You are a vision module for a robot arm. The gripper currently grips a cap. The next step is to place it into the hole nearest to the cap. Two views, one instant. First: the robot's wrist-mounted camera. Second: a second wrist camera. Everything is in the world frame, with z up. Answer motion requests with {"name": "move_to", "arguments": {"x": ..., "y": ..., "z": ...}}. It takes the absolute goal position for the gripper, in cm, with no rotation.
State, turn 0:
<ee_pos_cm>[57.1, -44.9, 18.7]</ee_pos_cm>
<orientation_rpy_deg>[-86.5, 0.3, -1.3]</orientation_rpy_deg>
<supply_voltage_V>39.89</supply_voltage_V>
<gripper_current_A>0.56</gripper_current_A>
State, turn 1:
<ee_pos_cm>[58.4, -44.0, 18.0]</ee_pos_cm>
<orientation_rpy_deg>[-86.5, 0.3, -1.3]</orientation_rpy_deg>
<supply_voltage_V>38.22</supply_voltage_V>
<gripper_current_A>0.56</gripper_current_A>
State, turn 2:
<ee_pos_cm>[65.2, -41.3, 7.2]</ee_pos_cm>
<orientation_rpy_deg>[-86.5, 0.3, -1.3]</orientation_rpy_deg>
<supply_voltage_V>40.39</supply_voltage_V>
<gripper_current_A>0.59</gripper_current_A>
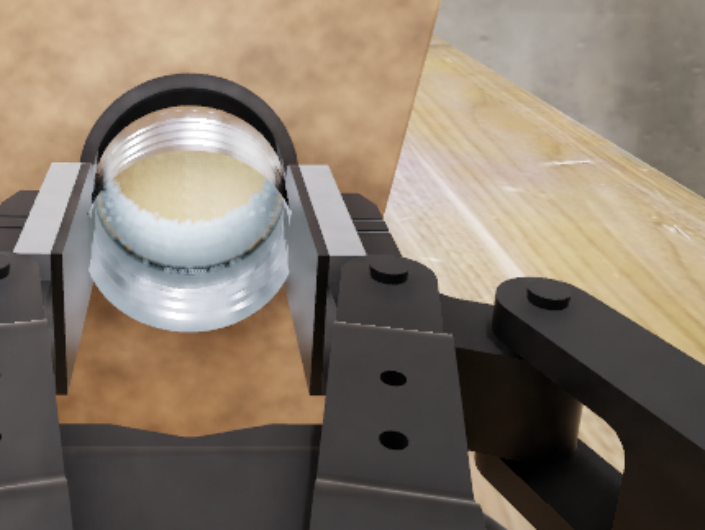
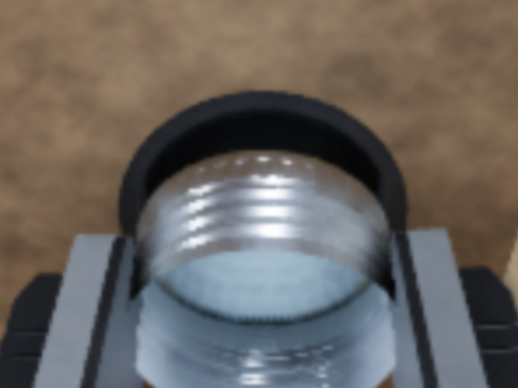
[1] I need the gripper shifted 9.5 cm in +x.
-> {"name": "move_to", "arguments": {"x": 74.7, "y": -41.3, "z": 7.2}}
